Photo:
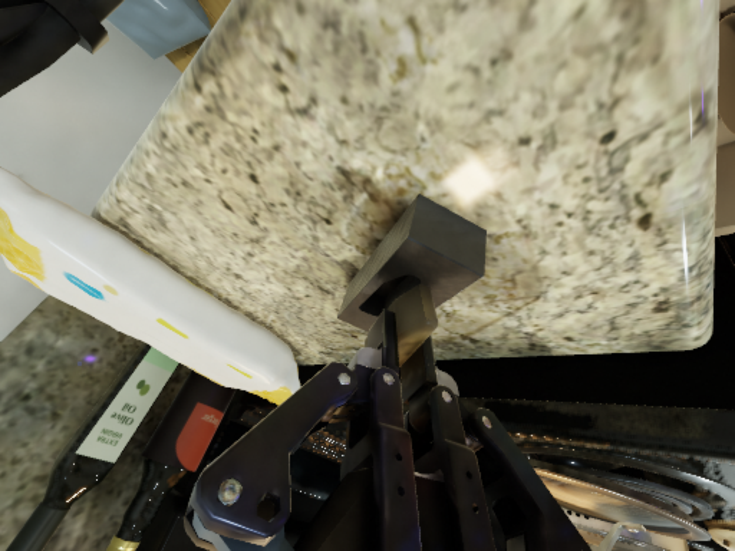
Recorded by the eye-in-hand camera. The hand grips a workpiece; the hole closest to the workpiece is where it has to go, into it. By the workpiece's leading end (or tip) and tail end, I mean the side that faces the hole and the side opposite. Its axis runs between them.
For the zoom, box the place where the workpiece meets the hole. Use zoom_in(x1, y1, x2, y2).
zoom_in(310, 230, 490, 410)
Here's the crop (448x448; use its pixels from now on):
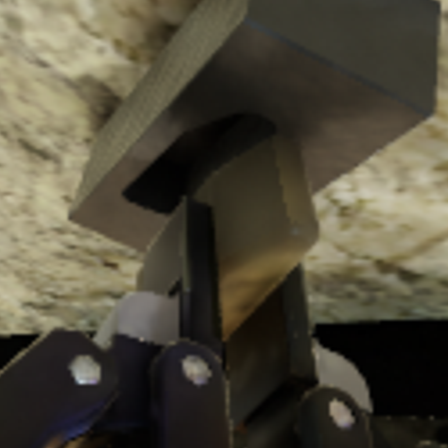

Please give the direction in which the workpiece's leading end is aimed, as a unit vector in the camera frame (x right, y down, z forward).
[0.02, -0.61, 0.79]

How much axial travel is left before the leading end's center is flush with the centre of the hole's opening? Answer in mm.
11 mm

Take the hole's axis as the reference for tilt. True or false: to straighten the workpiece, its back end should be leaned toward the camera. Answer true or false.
false

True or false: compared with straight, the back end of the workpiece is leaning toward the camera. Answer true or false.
true

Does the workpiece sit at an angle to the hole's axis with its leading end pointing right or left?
Left

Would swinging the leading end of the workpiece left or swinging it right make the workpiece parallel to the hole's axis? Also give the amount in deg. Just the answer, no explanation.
Right, 12°

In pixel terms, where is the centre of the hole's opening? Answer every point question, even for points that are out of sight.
(191, 165)

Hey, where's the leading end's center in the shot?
(211, 211)

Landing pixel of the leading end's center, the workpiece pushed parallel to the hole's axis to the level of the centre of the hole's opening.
(221, 171)

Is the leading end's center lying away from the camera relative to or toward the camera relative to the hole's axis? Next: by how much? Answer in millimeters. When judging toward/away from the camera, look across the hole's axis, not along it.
Toward, 1 mm
